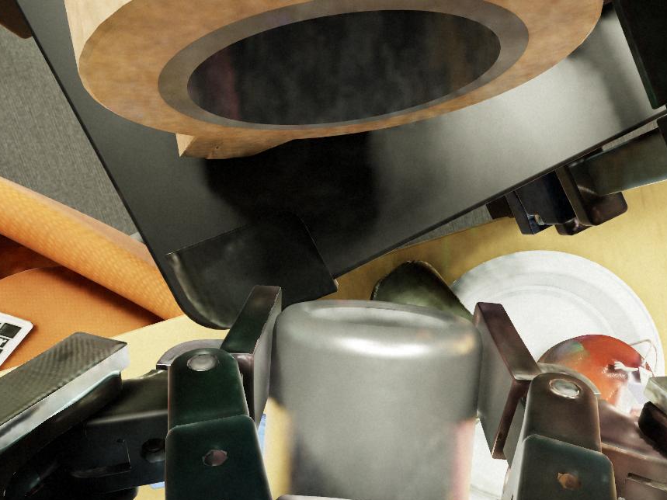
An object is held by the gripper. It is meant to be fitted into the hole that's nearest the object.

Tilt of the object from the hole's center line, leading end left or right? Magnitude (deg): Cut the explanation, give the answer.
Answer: 12 degrees right
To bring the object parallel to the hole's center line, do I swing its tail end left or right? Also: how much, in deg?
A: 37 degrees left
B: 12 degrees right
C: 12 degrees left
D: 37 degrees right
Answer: B
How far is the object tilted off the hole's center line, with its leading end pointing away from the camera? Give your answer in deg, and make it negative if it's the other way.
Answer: -1
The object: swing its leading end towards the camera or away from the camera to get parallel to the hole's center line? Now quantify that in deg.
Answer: 1 degree away
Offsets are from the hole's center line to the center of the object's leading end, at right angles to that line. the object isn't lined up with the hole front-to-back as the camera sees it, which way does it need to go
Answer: forward, toward the camera
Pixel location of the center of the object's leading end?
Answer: (379, 311)
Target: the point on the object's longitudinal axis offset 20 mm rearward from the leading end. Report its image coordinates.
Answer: (373, 386)
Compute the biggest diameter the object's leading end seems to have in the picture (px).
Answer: 194
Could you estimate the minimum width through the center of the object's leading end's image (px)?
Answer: 30
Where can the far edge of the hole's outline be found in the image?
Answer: (350, 120)
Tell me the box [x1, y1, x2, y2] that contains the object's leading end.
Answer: [283, 297, 476, 331]
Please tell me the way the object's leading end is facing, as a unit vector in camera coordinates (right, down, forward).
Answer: [0.08, -0.99, -0.13]
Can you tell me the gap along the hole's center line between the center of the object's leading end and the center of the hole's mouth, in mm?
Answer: 49
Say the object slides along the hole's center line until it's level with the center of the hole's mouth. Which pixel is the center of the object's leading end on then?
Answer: (352, 113)
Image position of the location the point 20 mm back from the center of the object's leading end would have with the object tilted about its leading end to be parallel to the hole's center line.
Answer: (389, 386)
